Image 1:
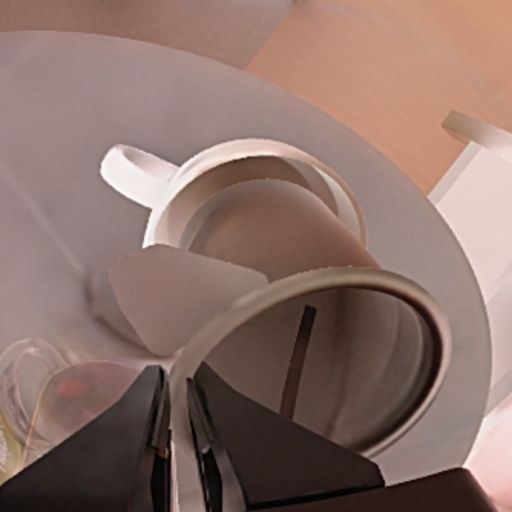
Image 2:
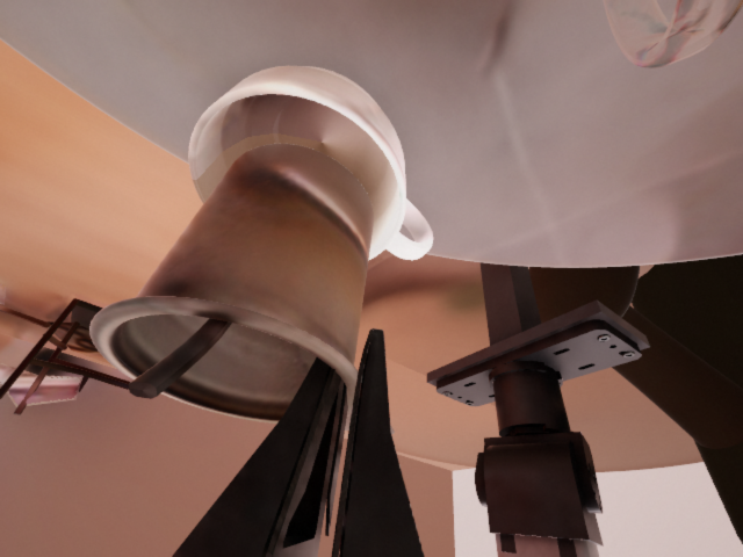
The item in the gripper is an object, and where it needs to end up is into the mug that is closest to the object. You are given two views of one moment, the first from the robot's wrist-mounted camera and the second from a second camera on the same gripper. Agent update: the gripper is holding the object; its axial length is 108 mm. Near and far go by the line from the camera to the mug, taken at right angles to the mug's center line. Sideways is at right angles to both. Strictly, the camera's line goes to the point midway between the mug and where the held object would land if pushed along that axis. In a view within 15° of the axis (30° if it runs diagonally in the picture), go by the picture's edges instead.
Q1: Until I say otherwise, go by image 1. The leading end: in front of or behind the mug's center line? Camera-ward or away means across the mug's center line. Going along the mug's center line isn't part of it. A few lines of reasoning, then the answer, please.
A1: Image 1: leading end at (260,258), mug at (259,263)
Image 2: leading end at (300,213), mug at (298,200)
Let g be the gap along the axis, d the offset away from image 1's camera, and s the offset to the right in image 1
s ≈ 1.0 mm
In image 1 it looks -1.9 mm out along the axis: 0.51 g + 0.86 d = -1.9
In image 2 it looks 5.0 mm out along the axis: 0.66 g - 0.49 d + 0.57 s = 5.0
Solving: g = 3.5 mm, d = -4.3 mm
Final answer: In front
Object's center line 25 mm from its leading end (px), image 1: (272,289)
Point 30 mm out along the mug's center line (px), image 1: (274,300)
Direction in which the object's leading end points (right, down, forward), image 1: [-0.08, -0.39, 0.92]
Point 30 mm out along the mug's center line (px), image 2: (281,245)
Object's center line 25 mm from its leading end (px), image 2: (286,249)
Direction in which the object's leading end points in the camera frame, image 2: [0.11, -0.76, 0.64]
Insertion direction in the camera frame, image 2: [0.11, -0.77, 0.63]
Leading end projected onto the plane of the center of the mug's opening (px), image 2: (302,208)
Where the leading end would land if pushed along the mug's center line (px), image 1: (258,254)

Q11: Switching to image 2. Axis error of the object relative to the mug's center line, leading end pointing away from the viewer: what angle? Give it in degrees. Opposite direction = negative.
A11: 0

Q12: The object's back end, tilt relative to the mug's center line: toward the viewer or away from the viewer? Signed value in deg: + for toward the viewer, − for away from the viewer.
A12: 0
